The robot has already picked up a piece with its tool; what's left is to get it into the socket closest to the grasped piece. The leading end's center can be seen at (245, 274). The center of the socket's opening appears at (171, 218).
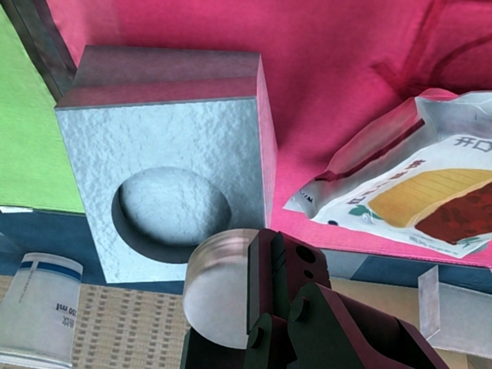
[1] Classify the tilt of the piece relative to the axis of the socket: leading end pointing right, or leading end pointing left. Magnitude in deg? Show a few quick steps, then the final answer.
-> Leading end at (245, 274)
10 mm back along its center line: (244, 295)
If it were straight, that would be at (244, 295)
The difference has a component of 0.2 px left
At about 3.03 px/mm, that's 0.2 / 3.03 = 0.1 mm
Its rear end leans asin(0.1 / 10) = 1° that way, so its leading end points right
Final answer: right, 1 degree
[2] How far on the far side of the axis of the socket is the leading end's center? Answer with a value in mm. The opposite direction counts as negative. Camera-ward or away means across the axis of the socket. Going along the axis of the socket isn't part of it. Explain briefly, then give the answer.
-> Leading end at (245, 274), socket at (171, 218)
Gap along the axis ≈ 10.2 mm
Pushed straight in, it lands at (246, 255)
Its miss has a component of 26.9 px farther from the camera
Scale that way ≈ 2.21 px/mm
Offset = 26.9 / 2.21 = 12.2 mm
Final answer: +12.2
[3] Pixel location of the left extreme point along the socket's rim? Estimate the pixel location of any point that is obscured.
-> (111, 210)
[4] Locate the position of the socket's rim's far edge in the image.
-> (167, 263)
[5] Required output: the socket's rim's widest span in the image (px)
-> 122 px
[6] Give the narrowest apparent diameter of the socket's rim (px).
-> 96 px
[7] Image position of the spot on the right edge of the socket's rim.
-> (231, 226)
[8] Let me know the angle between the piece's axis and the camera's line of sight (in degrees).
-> 42 degrees
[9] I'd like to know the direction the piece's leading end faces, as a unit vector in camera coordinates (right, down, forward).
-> [0.03, -0.53, 0.85]
